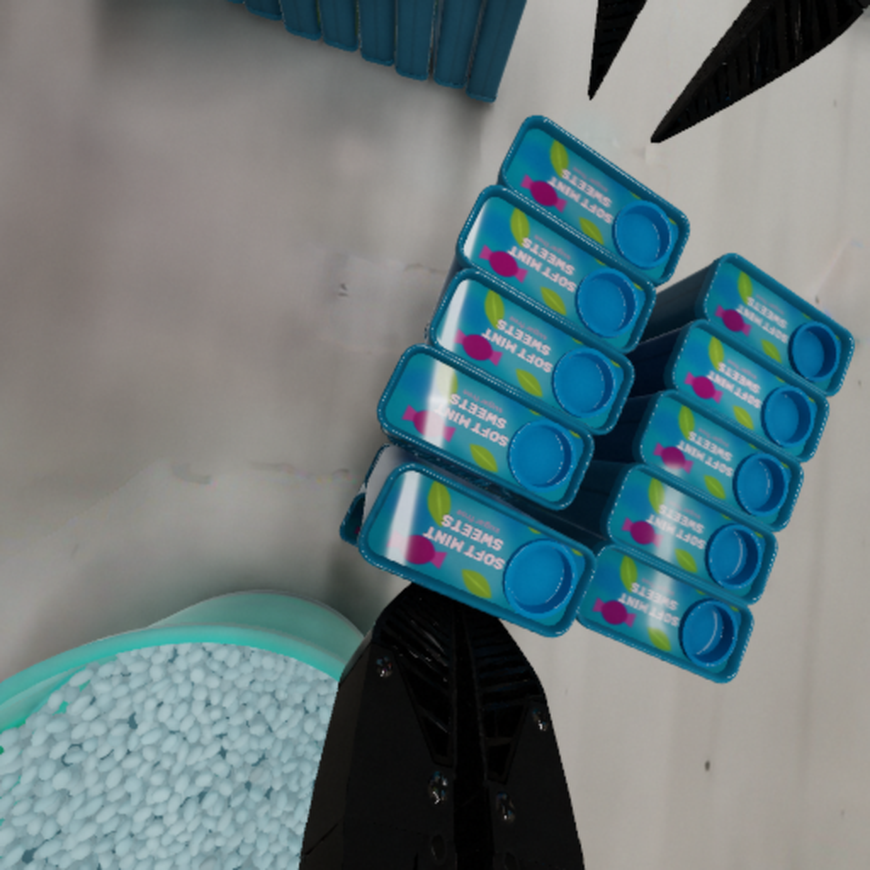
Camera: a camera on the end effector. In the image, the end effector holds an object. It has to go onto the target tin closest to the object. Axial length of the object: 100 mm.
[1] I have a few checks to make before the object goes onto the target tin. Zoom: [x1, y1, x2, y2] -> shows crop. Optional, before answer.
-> [290, 370, 550, 630]
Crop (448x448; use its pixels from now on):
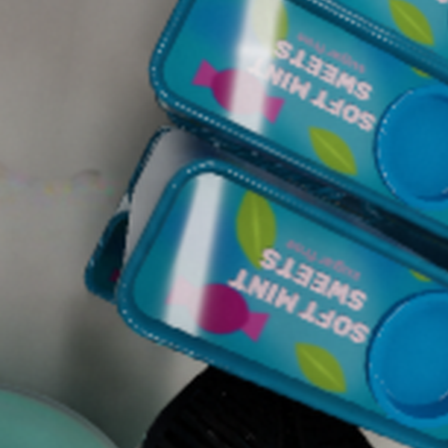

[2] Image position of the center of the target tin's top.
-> (235, 205)

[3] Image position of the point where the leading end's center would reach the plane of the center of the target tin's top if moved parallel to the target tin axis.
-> (241, 205)

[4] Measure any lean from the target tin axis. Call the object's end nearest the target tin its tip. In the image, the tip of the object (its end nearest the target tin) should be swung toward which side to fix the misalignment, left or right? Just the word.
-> right

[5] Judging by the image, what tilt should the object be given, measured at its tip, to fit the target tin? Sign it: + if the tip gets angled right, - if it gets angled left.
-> 2.6°

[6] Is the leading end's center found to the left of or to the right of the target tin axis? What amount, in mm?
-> right, 2 mm

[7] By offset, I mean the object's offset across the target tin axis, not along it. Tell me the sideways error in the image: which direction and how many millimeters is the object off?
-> Right, 2 mm

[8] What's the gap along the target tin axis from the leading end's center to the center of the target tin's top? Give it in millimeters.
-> Can't tell exactly when looking along the axis: probably 0 to 22 mm. A side view would help.

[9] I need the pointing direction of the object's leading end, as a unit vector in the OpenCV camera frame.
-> [-0.19, -0.03, 0.98]

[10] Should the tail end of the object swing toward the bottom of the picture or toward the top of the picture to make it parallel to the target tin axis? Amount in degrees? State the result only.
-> up, 2.8°

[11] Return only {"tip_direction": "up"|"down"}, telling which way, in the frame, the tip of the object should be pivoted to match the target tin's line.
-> {"tip_direction": "down"}

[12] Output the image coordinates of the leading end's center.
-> (244, 209)

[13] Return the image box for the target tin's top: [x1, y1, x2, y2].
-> [117, 119, 345, 288]
